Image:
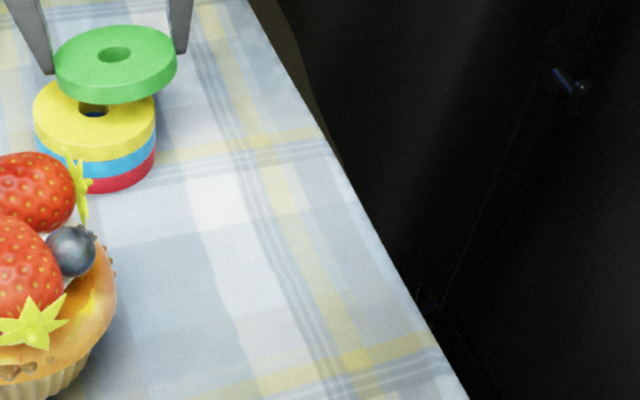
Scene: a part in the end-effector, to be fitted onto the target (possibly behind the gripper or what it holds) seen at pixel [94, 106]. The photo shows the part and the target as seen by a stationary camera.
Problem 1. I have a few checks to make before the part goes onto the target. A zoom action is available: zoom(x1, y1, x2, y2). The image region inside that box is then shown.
zoom(20, 0, 280, 260)
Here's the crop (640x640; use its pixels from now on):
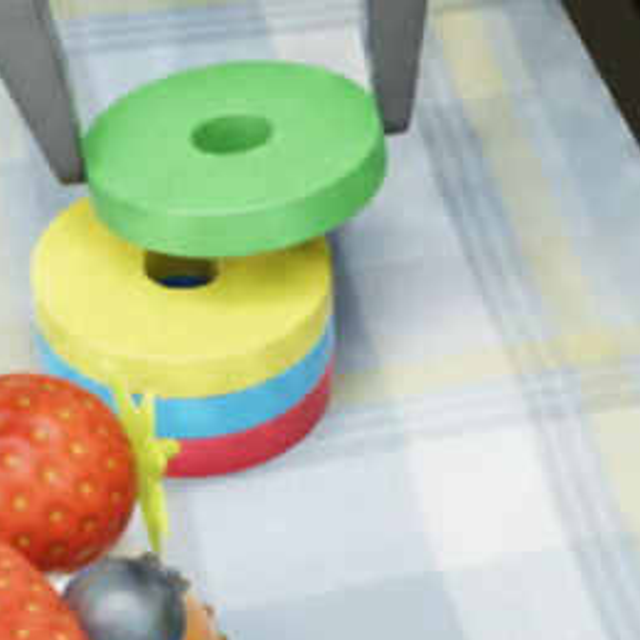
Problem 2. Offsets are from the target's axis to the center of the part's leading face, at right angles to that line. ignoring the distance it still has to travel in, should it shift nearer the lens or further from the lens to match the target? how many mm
nearer the lens, 6.9 mm
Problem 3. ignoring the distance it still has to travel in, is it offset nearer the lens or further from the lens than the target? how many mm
further from the lens, 6.9 mm
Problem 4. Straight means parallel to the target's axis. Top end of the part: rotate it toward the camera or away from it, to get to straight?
Toward
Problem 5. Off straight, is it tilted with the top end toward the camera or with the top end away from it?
Top away
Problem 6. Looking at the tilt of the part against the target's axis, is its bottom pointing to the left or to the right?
right
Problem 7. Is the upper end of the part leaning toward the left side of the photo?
Yes
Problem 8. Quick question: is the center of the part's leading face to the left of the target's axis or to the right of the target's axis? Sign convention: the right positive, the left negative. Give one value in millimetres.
8.9
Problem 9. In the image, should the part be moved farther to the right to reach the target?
No
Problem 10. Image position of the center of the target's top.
[183, 261]
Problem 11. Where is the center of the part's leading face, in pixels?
[240, 178]
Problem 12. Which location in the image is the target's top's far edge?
[180, 170]
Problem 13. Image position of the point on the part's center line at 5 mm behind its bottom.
[234, 148]
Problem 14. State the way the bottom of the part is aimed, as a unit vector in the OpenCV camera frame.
[0.03, 0.78, 0.63]
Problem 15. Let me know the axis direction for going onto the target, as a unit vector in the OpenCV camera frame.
[-0.11, 0.71, 0.70]
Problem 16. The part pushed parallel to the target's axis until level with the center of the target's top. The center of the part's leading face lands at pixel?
[242, 231]
